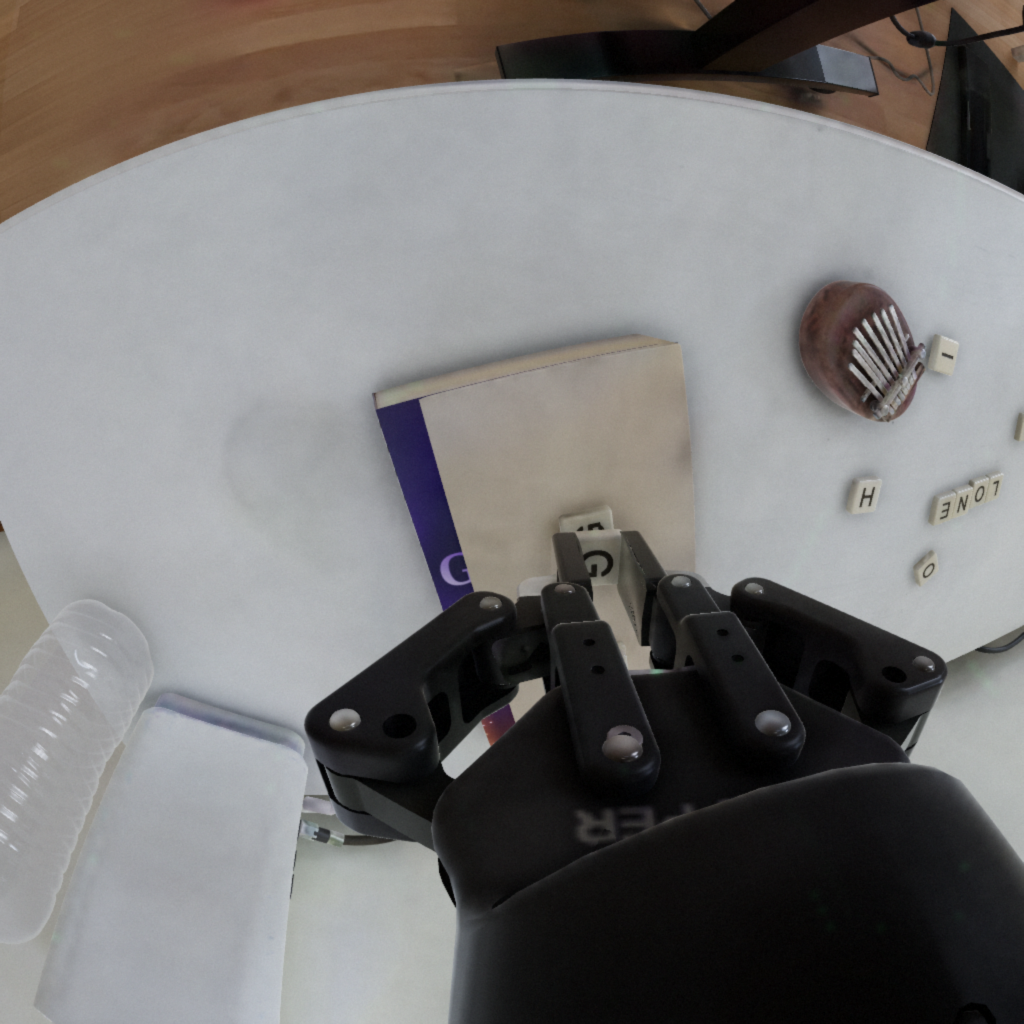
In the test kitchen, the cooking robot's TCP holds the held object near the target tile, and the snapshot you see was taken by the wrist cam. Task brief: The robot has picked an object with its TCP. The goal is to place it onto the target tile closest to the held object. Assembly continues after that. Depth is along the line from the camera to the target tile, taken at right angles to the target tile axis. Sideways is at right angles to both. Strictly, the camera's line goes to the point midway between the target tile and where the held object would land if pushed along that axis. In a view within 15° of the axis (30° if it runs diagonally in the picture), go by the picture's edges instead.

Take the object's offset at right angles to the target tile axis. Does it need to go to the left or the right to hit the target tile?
right

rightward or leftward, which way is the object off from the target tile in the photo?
leftward
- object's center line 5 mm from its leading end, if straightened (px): (596, 562)
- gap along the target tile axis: 1.47 cm
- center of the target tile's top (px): (589, 537)

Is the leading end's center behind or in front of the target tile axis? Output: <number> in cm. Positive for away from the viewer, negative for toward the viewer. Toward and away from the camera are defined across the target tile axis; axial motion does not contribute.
-0.26

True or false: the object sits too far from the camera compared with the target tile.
False
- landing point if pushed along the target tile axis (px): (583, 534)
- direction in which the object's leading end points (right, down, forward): [-0.02, -0.45, 0.89]

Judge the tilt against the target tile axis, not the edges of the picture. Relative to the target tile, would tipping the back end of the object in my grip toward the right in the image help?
Yes

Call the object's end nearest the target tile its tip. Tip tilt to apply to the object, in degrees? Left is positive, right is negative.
+5°

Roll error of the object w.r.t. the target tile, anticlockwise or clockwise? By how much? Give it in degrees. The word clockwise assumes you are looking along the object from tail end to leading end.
clockwise, 8°
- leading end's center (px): (593, 554)
